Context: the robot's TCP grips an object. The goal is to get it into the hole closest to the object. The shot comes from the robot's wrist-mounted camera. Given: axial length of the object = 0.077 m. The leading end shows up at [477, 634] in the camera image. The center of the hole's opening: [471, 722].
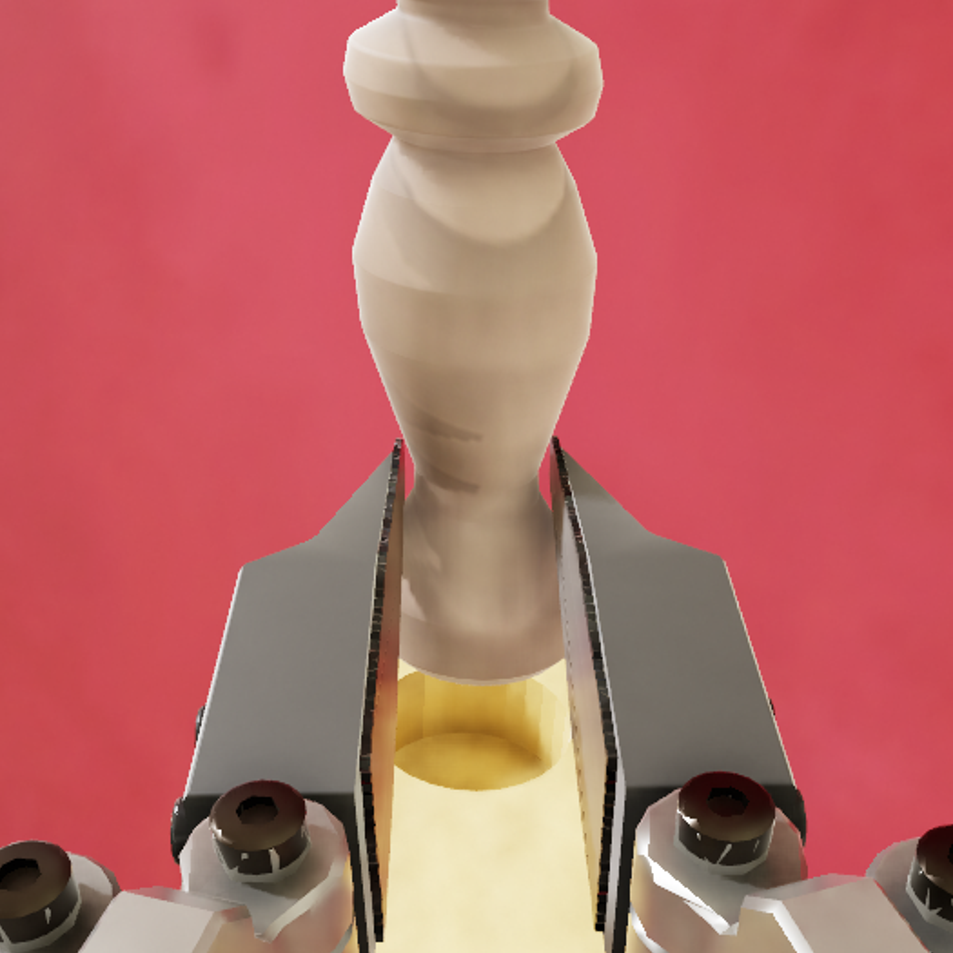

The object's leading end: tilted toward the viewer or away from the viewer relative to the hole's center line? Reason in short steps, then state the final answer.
Leading end at [477, 634]
50 mm back along its center line: [498, 192]
If it were straight, that would be at [500, 199]
The difference has a component of 7.0 px away from the viewer
At about 3.88 px/mm, that's 7.0 / 3.88 = 1.8 mm
Its rear end leans asin(1.8 / 50) = 2° that way, so its leading end points toward the viewer
Final answer: Toward

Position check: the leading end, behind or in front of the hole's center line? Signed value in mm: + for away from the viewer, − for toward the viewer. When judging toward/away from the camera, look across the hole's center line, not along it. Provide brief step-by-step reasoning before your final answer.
Leading end at [477, 634], hole at [471, 722]
Gap along the axis ≈ 22.4 mm
Pushed straight in, it lands at [469, 774]
Its miss has a component of 51.4 px toward the viewer
Scale that way ≈ 5.58 px/mm
Offset = 51.4 / 5.58 = 9.2 mm
Final answer: -9.2
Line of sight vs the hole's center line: 47 degrees
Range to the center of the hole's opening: 16.1 cm
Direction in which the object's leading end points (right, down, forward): [-0.03, 0.82, 0.57]
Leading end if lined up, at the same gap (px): [478, 585]
